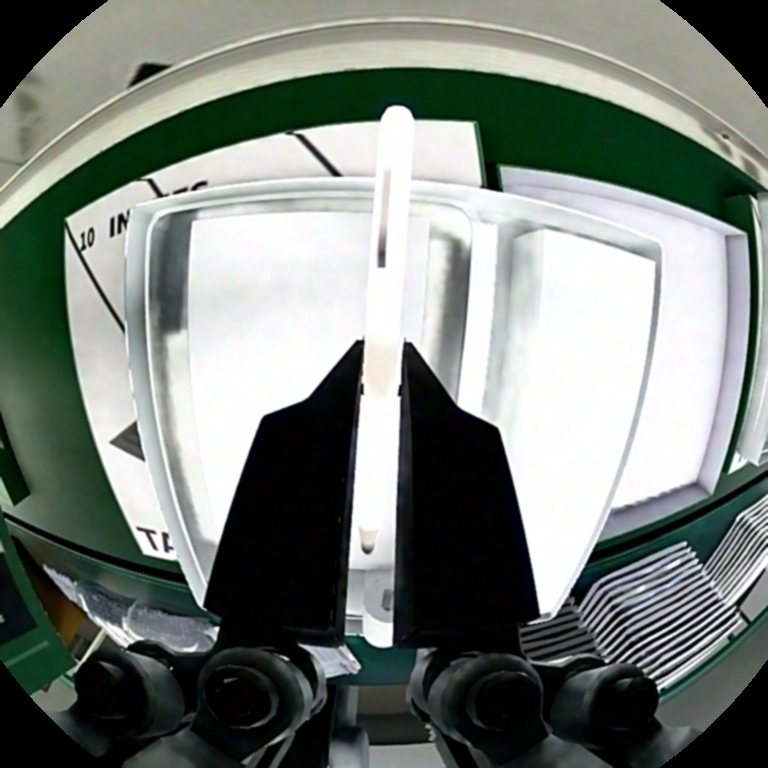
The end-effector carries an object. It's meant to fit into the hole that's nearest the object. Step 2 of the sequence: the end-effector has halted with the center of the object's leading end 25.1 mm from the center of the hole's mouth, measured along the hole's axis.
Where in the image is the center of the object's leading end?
[367, 551]
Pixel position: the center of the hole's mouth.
[389, 599]
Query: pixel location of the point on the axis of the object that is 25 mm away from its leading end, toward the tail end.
[371, 491]
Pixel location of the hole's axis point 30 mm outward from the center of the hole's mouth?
[396, 567]
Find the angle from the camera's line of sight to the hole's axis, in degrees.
20
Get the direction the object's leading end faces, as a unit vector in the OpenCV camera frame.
[-0.07, 0.95, 0.32]
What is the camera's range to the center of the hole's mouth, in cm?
12.9 cm
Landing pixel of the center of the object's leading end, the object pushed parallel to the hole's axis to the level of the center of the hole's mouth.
[366, 580]
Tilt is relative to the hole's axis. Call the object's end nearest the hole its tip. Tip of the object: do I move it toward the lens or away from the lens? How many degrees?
Away from the lens, 15°
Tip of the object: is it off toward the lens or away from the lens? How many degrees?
Toward the lens, 15°
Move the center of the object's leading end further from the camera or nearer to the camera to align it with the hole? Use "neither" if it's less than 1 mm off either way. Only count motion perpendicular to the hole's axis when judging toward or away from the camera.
Nearer
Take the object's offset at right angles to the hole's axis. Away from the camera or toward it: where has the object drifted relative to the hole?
Away from it
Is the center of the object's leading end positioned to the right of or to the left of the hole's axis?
Left
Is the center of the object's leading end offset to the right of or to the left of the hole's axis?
Left
